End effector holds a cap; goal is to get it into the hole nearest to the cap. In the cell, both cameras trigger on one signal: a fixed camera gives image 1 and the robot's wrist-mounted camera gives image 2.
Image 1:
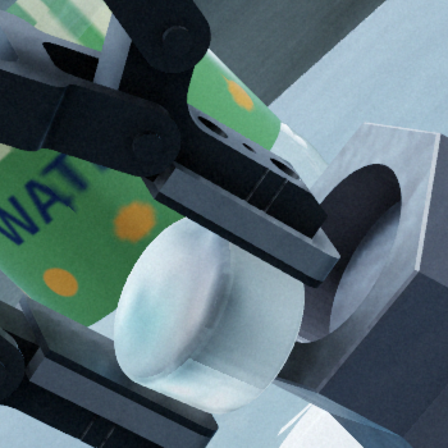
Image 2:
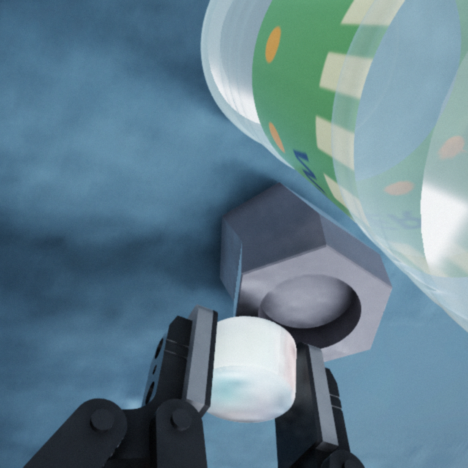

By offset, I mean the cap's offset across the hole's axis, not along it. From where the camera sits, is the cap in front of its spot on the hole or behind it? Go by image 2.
behind
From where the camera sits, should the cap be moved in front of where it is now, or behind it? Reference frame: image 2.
in front
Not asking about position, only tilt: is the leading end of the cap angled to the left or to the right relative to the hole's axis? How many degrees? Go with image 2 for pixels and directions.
4° right
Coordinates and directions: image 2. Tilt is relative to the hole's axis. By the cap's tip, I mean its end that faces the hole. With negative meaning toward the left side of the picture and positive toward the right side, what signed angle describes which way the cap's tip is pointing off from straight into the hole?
+4°
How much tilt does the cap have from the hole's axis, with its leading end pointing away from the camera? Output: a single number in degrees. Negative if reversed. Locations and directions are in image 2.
-7
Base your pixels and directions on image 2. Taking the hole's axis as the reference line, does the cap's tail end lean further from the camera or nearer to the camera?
further
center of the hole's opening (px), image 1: (339, 252)
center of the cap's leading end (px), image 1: (248, 332)
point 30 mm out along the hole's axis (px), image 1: (206, 180)
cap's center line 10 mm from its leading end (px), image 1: (205, 311)
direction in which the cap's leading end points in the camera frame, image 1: [0.76, 0.39, 0.51]
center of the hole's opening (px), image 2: (309, 314)
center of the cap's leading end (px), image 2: (248, 345)
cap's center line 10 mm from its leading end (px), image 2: (246, 371)
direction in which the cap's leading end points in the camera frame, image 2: [0.08, -0.65, 0.76]
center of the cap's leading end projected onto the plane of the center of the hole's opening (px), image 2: (248, 319)
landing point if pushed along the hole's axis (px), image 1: (303, 360)
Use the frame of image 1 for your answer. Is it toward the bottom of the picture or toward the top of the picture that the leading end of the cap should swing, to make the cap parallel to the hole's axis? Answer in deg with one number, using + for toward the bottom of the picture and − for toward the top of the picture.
+1
